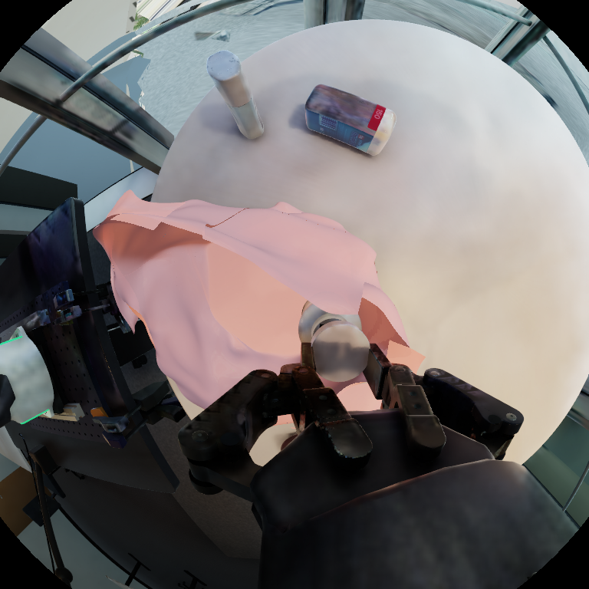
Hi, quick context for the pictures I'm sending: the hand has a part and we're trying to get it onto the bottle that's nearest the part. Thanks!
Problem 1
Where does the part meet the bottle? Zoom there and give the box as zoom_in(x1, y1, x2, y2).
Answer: zoom_in(290, 290, 390, 390)
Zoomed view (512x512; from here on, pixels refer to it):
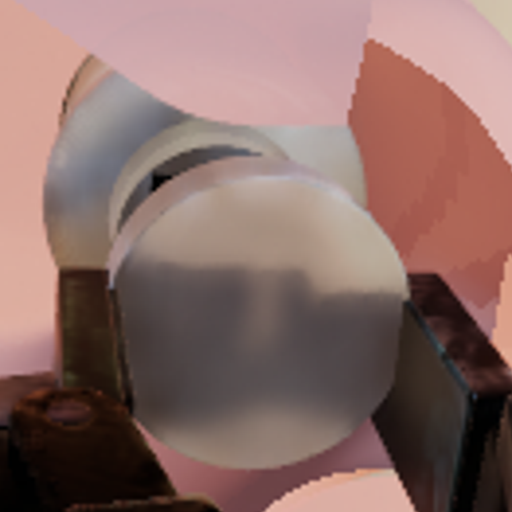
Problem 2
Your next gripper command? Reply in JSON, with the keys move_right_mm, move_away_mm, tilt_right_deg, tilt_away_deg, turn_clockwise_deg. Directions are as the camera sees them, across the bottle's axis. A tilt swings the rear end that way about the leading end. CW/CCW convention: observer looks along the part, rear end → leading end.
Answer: {"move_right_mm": -1.7, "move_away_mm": -1.5, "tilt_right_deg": -1, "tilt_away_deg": 0, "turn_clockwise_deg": 0}
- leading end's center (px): (247, 299)
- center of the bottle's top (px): (216, 245)
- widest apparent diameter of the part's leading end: 293 px
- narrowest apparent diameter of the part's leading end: 272 px
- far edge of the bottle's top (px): (247, 336)
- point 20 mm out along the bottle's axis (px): (229, 285)
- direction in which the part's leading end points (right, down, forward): [0.05, -0.11, 0.99]
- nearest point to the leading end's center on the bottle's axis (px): (231, 293)
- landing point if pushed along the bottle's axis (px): (230, 251)
